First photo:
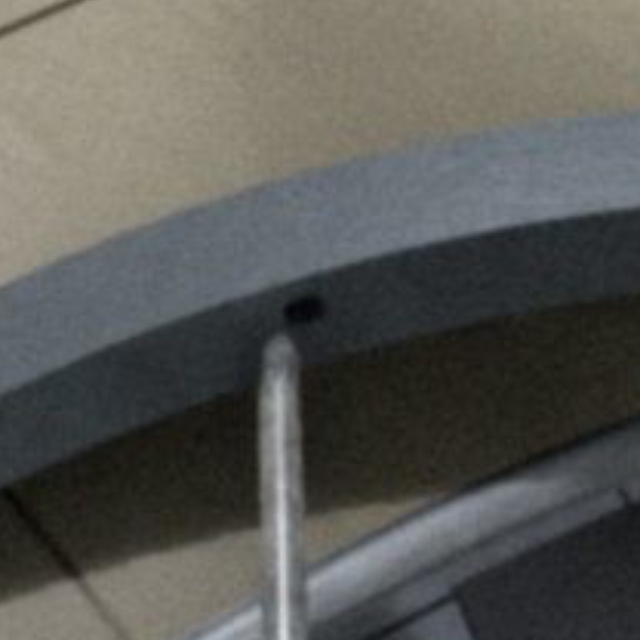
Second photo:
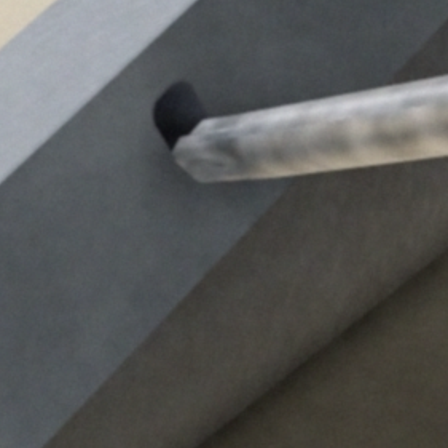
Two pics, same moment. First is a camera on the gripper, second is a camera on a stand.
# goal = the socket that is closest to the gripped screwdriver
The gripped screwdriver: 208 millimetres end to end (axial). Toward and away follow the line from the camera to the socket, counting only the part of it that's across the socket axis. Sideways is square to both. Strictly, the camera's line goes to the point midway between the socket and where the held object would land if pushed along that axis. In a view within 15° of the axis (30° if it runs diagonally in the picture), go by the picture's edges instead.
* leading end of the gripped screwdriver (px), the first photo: (281, 335)
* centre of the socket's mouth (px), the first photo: (305, 310)
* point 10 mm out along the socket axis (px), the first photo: (324, 347)
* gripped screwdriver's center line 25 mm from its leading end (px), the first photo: (283, 431)
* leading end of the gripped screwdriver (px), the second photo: (178, 154)
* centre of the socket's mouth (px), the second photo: (181, 117)
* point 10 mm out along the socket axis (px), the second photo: (260, 102)
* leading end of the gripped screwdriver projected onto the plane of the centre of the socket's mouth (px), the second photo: (157, 158)
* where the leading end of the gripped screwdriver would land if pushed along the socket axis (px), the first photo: (276, 325)
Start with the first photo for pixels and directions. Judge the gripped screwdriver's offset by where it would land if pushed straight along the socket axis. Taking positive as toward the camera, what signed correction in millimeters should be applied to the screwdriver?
+0.9 mm
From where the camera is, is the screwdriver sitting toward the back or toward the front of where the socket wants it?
back
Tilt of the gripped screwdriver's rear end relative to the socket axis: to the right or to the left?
left
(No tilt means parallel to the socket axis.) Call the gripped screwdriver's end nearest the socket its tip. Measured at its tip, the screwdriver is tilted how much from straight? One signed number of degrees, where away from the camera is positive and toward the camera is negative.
+7.5°
